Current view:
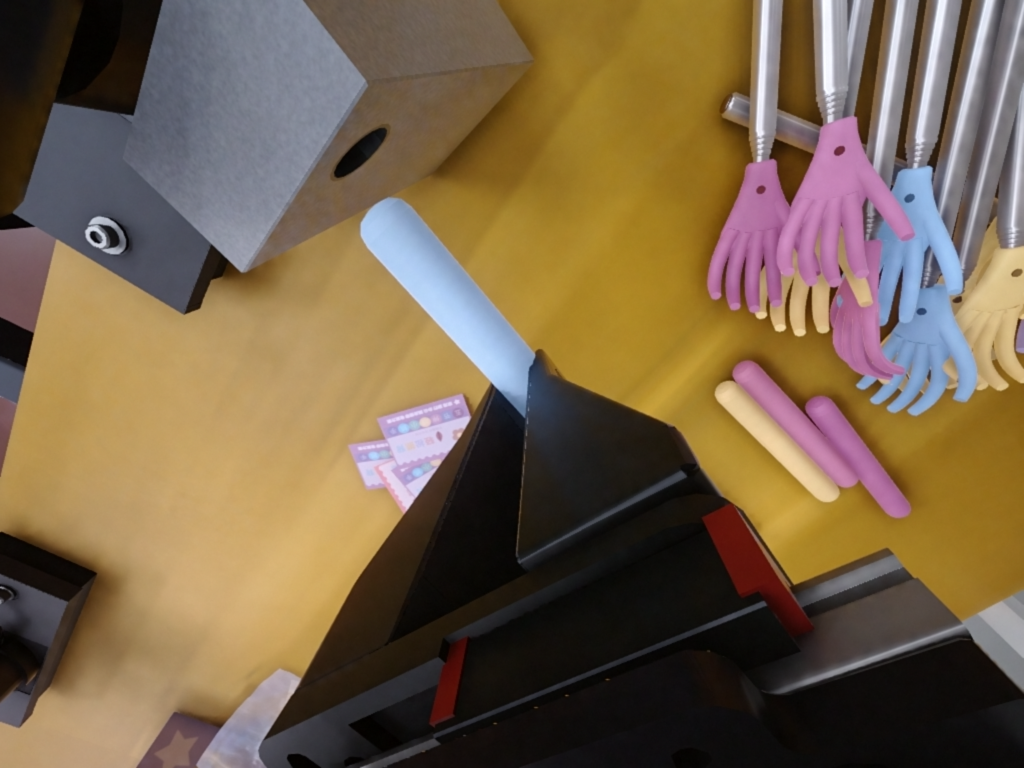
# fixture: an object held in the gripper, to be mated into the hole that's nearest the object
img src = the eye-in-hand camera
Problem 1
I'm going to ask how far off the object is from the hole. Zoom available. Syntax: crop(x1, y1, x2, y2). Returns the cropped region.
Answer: crop(200, 0, 610, 410)
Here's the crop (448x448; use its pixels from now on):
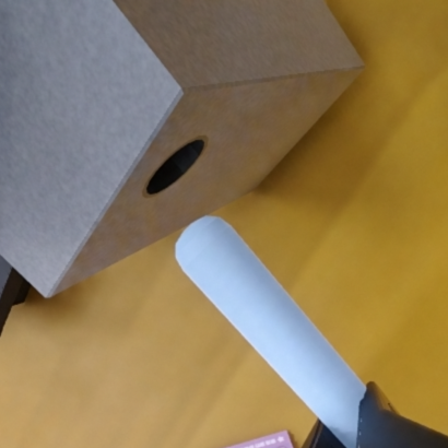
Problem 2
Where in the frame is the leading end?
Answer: (188, 227)
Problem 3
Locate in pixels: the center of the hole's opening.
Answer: (175, 167)
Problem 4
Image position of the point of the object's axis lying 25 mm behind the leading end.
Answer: (272, 322)
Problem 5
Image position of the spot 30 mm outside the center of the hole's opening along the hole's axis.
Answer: (270, 280)
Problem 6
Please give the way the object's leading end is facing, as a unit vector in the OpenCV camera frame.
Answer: [-0.62, -0.69, -0.37]
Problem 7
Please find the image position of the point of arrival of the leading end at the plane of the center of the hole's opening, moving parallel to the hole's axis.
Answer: (143, 175)
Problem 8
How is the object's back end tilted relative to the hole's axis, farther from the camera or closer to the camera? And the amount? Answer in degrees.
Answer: 4° farther
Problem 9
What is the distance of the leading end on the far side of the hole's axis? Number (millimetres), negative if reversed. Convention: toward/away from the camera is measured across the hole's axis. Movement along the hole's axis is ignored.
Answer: -10.5
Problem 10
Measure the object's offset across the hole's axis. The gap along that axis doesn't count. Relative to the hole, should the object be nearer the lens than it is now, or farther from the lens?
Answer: Farther
